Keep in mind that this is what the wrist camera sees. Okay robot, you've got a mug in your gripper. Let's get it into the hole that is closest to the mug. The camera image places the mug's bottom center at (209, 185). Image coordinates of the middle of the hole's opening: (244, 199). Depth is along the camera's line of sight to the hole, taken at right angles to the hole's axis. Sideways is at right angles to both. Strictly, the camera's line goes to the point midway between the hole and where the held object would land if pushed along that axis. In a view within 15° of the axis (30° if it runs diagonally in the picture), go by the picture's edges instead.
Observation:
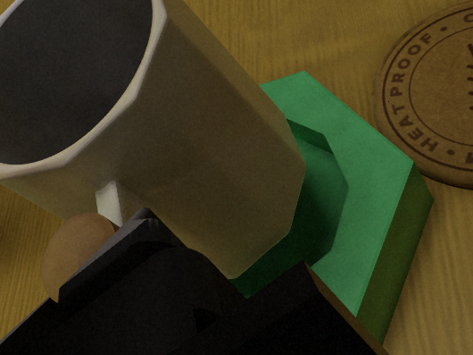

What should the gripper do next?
Tilt the mug's rear end 4° right, pivoting on its bottom. Shift the mug 6.6 mm right. Then push it straight in.
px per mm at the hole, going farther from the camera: 1.9
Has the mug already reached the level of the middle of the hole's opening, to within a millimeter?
no
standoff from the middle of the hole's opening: 25.3 mm
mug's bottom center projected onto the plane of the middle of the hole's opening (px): (235, 211)
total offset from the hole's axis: 6.7 mm
